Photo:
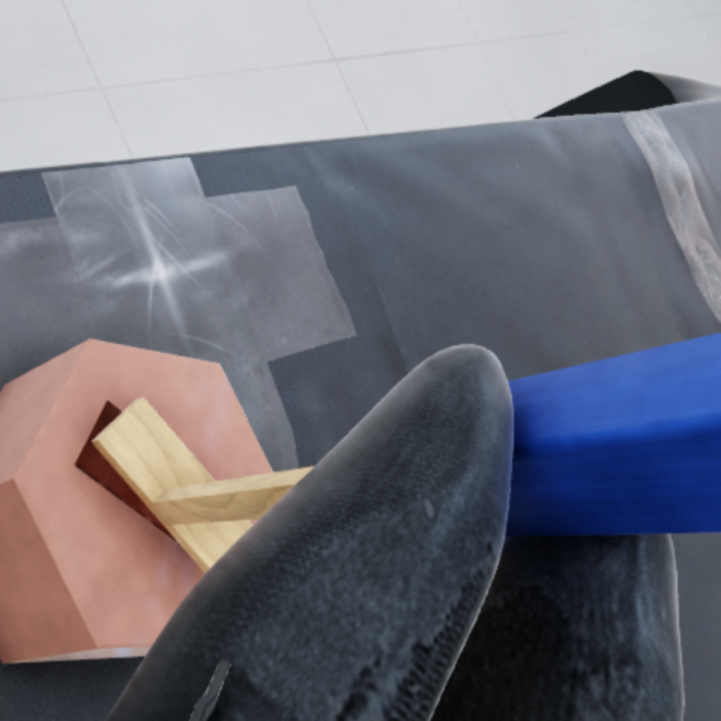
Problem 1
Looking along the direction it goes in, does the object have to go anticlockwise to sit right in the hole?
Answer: Yes

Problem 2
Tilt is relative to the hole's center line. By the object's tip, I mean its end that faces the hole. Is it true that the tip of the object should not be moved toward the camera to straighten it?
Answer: No

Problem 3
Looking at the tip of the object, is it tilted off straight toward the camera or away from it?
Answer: Away

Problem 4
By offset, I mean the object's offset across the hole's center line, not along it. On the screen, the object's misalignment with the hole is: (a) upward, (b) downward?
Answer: (b) downward

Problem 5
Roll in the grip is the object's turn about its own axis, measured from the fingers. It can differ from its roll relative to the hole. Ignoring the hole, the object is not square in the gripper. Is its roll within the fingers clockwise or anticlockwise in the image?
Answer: Clockwise

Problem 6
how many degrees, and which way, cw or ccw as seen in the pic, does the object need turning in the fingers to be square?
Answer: 8° ccw

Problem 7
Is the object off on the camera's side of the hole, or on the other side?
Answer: the camera's side

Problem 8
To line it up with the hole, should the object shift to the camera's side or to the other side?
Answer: the other side

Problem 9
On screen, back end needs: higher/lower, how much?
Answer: Higher, 3°

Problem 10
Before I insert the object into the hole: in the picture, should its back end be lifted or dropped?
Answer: Lifted
